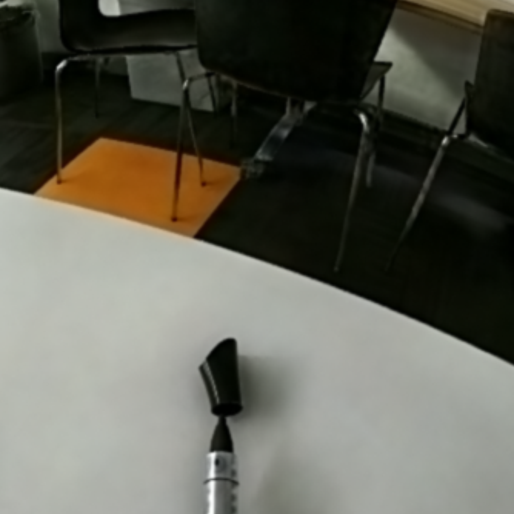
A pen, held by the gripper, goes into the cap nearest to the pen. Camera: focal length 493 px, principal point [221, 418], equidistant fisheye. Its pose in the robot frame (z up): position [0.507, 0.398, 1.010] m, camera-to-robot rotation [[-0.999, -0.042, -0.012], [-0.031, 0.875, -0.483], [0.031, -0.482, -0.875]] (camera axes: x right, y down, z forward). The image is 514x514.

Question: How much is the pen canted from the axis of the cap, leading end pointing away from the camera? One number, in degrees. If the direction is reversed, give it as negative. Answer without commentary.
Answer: 5
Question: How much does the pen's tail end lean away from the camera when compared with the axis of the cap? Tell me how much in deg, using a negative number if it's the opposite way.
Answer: -5
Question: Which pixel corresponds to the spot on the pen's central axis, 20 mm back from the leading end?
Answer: [221, 452]
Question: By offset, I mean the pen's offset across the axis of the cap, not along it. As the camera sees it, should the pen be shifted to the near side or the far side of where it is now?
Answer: the far side
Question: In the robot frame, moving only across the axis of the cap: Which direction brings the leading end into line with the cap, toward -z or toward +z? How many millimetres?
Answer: 7 mm -z
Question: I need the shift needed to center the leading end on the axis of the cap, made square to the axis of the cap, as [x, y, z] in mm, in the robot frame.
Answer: [-3.3, -0.6, -6.9]
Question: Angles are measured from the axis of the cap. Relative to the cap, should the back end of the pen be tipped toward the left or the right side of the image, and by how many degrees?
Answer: Toward the right side, 7 degrees
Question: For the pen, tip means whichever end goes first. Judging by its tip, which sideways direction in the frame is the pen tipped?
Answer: Right
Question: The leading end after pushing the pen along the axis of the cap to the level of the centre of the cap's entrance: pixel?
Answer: [220, 402]
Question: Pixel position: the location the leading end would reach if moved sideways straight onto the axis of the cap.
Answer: [228, 420]
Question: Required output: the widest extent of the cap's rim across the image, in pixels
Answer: 28
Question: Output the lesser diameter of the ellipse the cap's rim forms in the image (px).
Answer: 13
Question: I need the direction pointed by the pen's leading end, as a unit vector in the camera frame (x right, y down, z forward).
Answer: [0.01, -0.85, 0.53]
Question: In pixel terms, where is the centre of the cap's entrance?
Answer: [227, 409]
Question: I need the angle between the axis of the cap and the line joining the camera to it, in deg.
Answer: 62
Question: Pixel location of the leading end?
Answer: [222, 414]
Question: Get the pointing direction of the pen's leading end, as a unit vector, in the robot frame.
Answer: [0.02, -1.00, -0.06]
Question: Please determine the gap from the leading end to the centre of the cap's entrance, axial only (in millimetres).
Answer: 6
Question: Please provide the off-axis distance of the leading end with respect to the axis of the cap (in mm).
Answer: 8
